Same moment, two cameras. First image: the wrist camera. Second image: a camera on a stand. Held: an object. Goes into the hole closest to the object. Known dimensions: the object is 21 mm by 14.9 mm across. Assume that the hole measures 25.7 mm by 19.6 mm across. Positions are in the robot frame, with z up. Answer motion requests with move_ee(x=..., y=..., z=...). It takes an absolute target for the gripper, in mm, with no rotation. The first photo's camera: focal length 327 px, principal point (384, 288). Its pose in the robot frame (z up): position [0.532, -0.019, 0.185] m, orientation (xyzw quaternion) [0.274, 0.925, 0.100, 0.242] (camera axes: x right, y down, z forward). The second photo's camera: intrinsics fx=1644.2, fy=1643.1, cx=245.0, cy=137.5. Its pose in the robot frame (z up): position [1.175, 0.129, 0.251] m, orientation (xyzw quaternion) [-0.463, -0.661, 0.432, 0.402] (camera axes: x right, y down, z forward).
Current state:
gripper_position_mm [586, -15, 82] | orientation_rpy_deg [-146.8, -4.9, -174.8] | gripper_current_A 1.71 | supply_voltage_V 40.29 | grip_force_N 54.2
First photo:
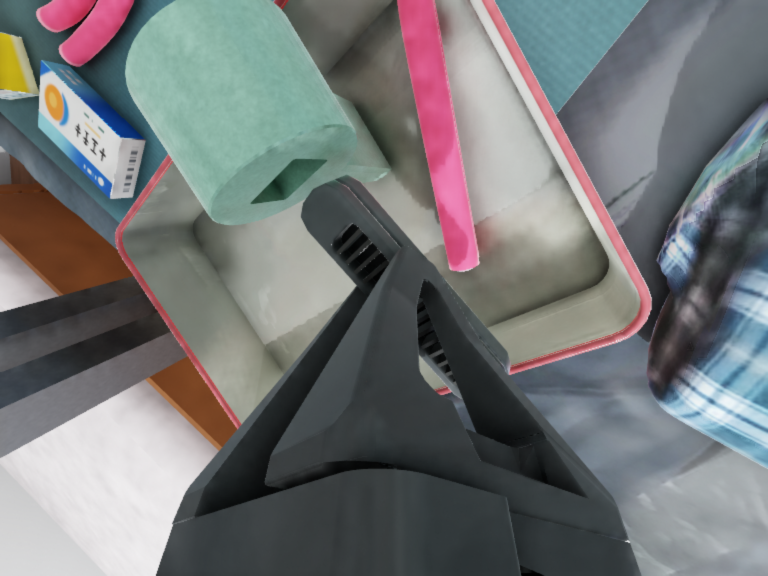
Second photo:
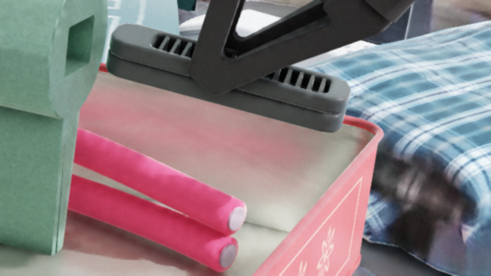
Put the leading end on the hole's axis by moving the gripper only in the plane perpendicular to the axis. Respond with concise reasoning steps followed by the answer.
Now at [586, -15, 82]
Move by [9, 0, 0]
x: 586 + 9 = 595
y: -15 + 0 = -15
z: 82 + 0 = 82
Answer: move_ee(x=595, y=-15, z=82)
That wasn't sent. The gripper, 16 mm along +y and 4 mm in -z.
move_ee(x=586, y=1, z=78)
